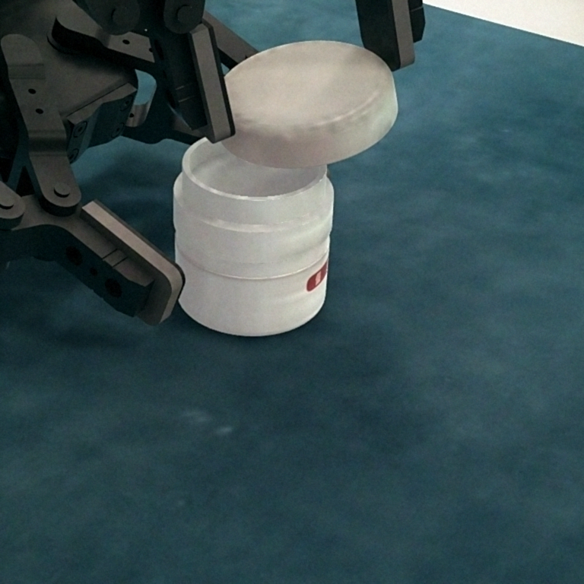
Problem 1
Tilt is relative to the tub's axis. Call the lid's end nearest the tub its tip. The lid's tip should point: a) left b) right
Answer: a
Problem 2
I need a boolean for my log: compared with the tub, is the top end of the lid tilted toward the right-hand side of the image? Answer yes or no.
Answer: no
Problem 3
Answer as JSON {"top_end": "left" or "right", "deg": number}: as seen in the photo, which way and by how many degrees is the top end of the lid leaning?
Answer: {"top_end": "left", "deg": 10}
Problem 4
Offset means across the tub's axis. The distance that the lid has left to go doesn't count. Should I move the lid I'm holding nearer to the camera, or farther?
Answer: I should move it nearer.
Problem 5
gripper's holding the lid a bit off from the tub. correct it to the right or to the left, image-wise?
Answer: to the left
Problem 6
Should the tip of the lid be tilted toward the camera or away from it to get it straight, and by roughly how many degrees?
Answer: Toward the camera, 4°
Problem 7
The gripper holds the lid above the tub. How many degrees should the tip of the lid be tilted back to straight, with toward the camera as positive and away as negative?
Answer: +4°
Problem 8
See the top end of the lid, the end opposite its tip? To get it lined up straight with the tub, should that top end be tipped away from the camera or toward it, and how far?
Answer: Away from the camera, 4 degrees.
